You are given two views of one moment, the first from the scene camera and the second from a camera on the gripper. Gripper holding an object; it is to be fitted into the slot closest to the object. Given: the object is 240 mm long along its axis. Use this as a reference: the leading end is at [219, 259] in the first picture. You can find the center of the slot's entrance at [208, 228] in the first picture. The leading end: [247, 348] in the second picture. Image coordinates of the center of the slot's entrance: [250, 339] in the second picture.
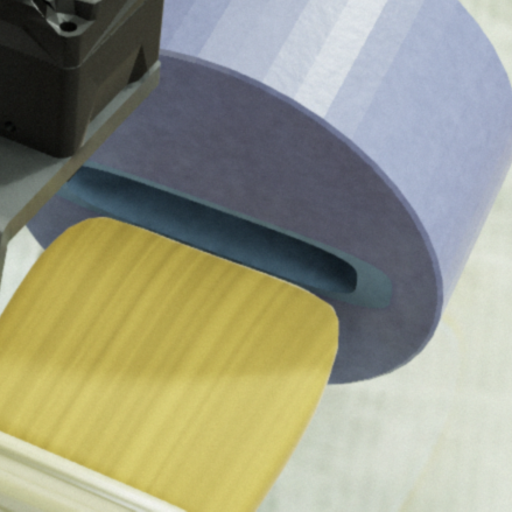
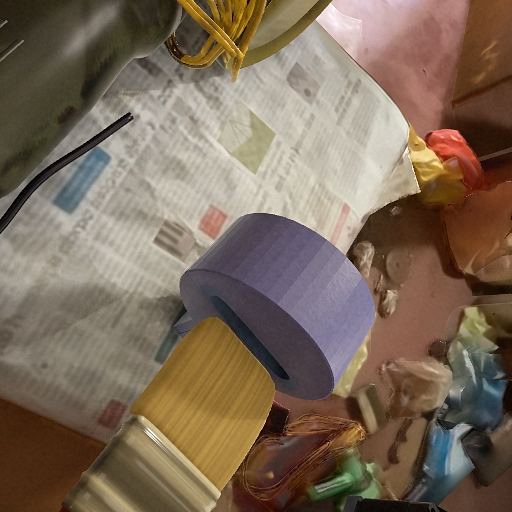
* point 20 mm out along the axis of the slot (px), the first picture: [164, 306]
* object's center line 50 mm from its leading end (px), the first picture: [101, 444]
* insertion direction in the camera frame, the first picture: [0.43, -0.71, 0.56]
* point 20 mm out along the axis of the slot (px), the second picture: [226, 370]
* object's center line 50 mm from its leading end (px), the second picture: [189, 432]
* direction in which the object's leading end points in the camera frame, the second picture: [0.50, -0.62, 0.61]
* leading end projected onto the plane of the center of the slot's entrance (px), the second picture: [251, 344]
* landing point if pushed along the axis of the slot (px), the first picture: [226, 247]

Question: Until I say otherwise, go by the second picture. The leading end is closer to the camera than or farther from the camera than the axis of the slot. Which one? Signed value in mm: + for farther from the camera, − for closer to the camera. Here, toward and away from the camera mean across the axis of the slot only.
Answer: 5.1

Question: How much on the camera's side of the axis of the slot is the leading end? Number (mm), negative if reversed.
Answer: -5.1

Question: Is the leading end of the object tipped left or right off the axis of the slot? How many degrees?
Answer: left, 2°

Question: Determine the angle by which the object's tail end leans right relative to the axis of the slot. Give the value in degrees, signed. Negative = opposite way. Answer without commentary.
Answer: 2

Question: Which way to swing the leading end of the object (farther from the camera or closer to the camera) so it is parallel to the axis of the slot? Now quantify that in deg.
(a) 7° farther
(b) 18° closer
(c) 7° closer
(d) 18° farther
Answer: c

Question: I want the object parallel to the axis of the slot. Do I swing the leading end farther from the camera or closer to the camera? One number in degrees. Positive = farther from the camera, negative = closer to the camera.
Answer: -7

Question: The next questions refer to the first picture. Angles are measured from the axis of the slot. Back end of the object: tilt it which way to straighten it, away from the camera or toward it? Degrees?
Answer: Away from the camera, 7°
